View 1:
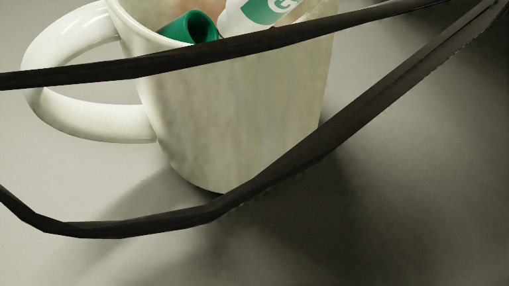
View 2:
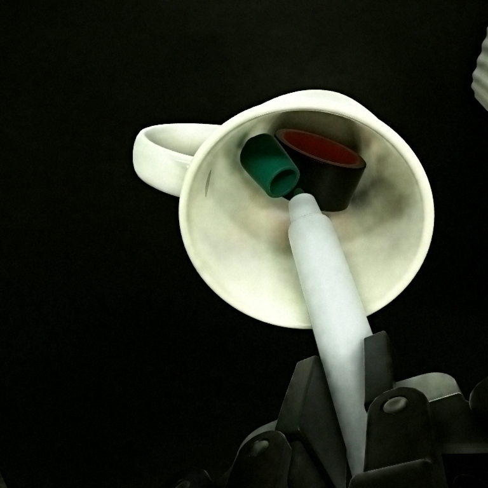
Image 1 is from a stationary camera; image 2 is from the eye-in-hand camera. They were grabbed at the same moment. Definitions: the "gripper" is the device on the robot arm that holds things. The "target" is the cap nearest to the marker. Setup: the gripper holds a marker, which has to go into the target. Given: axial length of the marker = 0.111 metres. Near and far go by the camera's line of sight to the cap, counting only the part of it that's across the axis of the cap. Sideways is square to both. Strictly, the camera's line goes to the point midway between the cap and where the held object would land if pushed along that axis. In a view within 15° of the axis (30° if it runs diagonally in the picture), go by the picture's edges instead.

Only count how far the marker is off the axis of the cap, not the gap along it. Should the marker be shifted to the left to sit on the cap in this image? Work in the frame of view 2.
Yes
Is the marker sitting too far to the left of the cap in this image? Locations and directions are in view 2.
No
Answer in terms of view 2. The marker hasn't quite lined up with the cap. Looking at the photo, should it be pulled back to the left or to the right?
It should be pulled back to the left.
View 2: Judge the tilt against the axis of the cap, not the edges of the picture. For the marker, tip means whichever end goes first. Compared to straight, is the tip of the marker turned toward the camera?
No
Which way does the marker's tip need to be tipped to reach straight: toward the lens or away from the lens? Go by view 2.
Toward the lens, by 10°.
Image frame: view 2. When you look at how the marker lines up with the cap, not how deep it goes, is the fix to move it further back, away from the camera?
No
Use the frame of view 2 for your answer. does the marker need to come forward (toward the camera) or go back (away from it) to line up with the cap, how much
forward, 6 mm
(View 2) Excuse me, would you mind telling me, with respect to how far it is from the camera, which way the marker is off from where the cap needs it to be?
Too far from the camera
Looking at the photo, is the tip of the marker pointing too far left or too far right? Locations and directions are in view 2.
It's pointing too far right.
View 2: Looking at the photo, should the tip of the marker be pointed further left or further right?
It should be pointed further left.
